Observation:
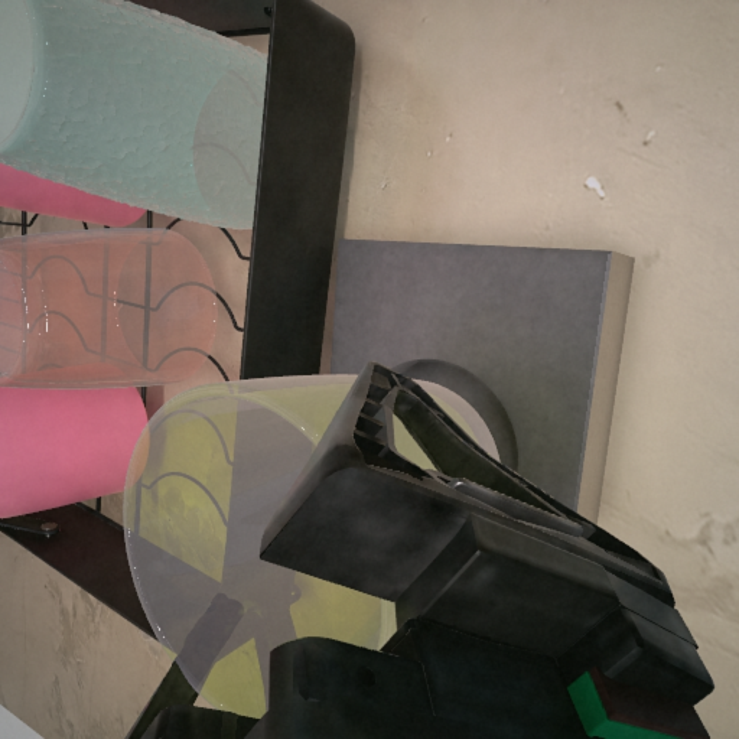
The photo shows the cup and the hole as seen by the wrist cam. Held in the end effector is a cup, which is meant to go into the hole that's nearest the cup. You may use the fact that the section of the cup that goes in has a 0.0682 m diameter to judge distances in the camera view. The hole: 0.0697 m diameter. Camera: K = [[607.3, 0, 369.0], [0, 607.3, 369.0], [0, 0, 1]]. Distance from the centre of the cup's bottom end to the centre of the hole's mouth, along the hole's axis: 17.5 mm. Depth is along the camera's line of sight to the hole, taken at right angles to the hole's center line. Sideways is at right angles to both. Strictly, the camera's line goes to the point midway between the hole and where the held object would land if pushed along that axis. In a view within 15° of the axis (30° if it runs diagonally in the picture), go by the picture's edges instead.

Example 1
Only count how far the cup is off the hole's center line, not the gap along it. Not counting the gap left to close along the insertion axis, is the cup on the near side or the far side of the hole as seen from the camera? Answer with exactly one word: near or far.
near
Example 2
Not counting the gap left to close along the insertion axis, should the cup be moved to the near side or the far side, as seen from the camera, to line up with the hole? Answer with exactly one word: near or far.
far
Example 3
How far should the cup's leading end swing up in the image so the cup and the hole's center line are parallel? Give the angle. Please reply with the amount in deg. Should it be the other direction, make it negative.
-1
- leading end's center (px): [420, 464]
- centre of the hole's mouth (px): [429, 449]
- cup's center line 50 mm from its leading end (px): [339, 508]
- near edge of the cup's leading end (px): [491, 431]
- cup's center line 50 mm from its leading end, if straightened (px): [338, 504]
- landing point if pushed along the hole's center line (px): [442, 453]
